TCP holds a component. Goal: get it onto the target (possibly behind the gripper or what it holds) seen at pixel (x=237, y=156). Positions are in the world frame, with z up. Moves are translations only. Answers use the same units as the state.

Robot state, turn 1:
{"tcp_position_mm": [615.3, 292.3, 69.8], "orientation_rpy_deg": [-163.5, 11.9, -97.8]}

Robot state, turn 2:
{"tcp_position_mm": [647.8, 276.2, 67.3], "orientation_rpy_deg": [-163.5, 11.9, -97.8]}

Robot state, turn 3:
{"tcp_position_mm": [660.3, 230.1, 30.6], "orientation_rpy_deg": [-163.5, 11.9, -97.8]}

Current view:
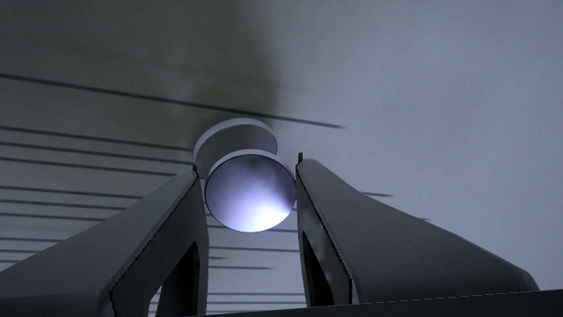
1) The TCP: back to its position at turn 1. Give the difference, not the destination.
[-45.0, 62.2, 39.2]
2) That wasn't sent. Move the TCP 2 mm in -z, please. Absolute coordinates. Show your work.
Now at [660.3, 230.1, 30.6]
Move by [0.0, 0.0, -2.0]
x: 660.3 + 0.0 = 660.3
y: 230.1 + 0.0 = 230.1
z: 30.6 - 2.0 = 28.6
Final answer: [660.3, 230.1, 28.6]
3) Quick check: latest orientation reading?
[-163.5, 11.9, -97.8]
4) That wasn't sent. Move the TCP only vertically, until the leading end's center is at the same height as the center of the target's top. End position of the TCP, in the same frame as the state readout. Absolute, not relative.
[660.3, 230.1, 18.3]
